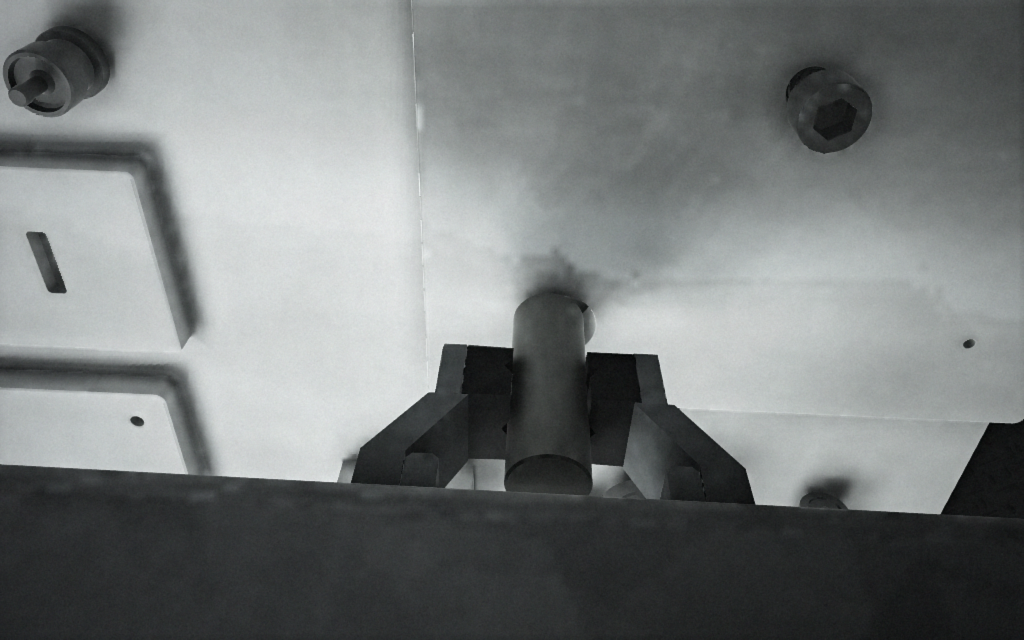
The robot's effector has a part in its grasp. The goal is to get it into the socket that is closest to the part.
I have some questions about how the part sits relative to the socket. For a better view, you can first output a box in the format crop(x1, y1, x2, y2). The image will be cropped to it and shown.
crop(360, 270, 680, 590)
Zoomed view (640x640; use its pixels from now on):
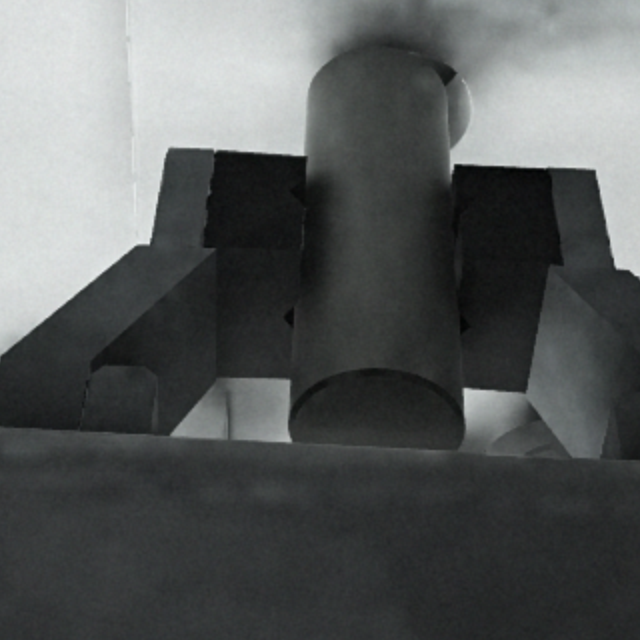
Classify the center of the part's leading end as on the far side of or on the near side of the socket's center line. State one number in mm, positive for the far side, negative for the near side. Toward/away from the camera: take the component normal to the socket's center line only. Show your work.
Leading end at (376, 100), socket at (400, 111)
Gap along the axis ≈ 2.3 mm
Pushed straight in, it lands at (376, 88)
Its miss has a component of 22.8 px to the near side
Scale that way ≈ 6.89 px/mm
Offset = 22.8 / 6.89 = 3.3 mm
=> -3.3
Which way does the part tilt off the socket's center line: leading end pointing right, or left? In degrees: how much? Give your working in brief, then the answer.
Leading end at (376, 100)
30 mm back along its center line: (376, 284)
If it were straight, that would be at (377, 275)
The difference has a component of 1.5 px left
At about 9.96 px/mm, that's 1.5 / 9.96 = 0.2 mm
Its rear end leans asin(0.2 / 30) = 0° that way
=> 0°
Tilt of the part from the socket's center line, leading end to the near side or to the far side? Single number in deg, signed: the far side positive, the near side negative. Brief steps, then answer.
Leading end at (376, 100)
30 mm back along its center line: (376, 284)
If it were straight, that would be at (377, 275)
The difference has a component of 9.6 px to the far side
At about 7.39 px/mm, that's 9.6 / 7.39 = 1.3 mm
Its rear end leans asin(1.3 / 30) = 2° that way, so its leading end points to the near side
=> -2
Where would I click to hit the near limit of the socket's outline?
(399, 51)
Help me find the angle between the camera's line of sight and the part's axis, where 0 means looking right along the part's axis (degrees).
38°
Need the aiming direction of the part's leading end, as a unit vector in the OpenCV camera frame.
[0.04, -0.62, 0.78]
